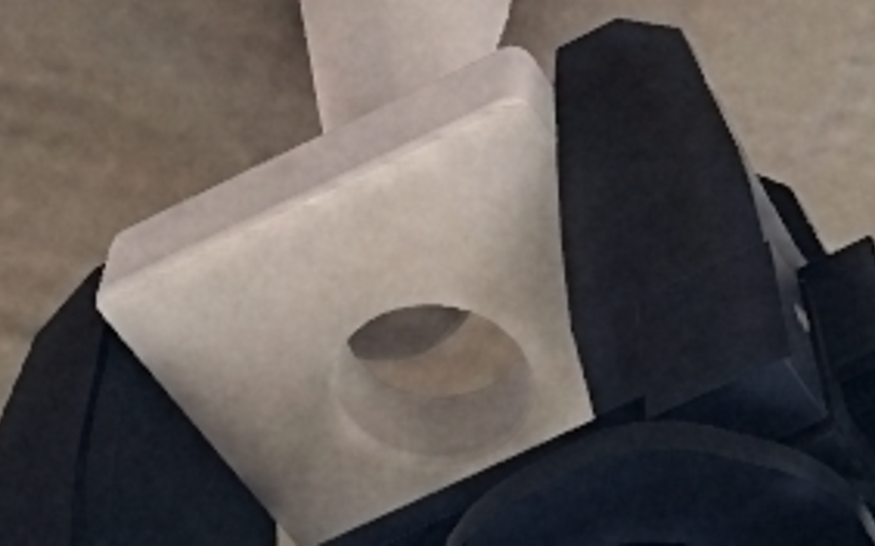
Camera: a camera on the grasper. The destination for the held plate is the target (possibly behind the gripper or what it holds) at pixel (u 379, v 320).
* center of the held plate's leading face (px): (441, 314)
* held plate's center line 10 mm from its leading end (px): (437, 386)
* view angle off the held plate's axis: 38 degrees
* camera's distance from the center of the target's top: 19.9 cm
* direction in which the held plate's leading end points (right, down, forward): [0.04, -0.47, 0.88]
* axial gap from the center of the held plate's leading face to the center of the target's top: 0.9 mm
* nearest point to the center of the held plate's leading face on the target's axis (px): (378, 326)
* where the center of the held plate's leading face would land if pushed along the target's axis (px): (441, 308)
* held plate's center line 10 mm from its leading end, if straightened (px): (438, 386)
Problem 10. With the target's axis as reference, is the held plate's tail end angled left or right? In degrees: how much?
left, 1 degree
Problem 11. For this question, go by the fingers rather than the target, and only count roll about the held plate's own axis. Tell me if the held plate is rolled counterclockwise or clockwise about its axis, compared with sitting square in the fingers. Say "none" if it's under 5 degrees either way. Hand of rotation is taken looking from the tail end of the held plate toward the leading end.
none
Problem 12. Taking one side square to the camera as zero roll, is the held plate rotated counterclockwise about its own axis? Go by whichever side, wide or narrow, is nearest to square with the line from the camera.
yes
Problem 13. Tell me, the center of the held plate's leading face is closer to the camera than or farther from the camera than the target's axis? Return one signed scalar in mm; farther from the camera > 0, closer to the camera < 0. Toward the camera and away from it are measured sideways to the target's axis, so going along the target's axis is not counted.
-1.8
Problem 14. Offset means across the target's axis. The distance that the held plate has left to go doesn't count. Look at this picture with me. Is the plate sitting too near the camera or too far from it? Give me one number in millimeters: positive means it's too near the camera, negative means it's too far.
+1.8 mm
